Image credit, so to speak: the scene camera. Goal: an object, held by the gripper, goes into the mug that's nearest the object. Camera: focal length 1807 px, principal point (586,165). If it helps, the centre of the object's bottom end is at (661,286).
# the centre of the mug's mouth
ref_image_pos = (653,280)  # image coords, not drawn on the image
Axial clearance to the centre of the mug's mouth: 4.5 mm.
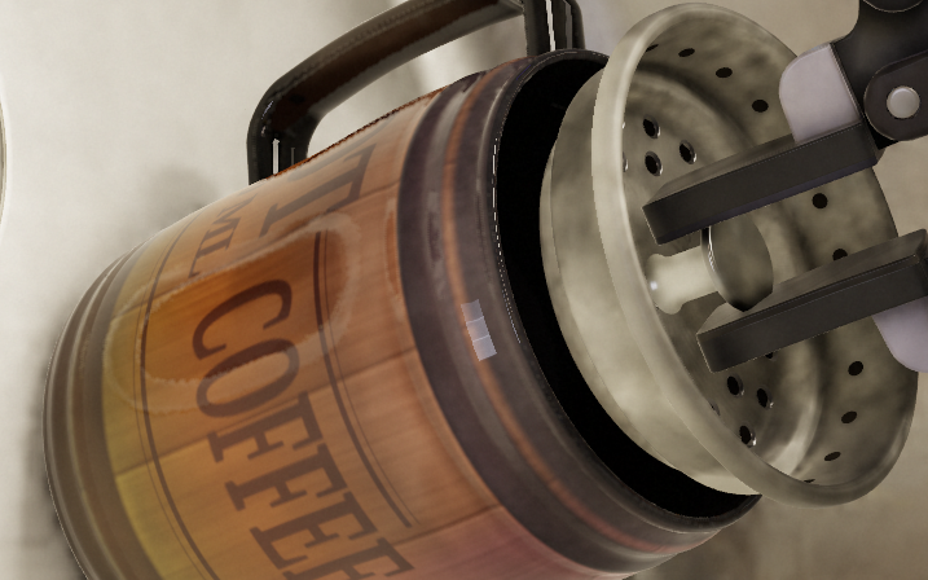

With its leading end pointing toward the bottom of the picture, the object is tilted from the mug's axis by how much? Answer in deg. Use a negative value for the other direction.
-2
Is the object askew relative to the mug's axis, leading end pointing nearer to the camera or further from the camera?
Further
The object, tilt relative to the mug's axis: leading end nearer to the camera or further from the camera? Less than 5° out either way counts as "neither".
neither
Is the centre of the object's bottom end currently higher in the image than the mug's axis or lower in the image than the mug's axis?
Lower
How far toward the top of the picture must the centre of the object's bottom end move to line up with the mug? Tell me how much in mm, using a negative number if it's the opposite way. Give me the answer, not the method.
1.5
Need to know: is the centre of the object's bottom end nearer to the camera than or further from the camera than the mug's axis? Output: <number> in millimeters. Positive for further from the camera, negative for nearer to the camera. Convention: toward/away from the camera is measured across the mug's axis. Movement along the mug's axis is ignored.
-6.1
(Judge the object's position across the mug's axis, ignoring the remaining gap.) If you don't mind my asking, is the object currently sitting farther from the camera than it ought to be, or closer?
closer
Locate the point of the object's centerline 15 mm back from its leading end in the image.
(734,259)
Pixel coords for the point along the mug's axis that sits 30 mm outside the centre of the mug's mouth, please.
(803,218)
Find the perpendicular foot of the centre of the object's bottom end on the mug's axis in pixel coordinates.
(674,271)
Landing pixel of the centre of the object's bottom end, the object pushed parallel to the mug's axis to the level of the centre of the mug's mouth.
(639,295)
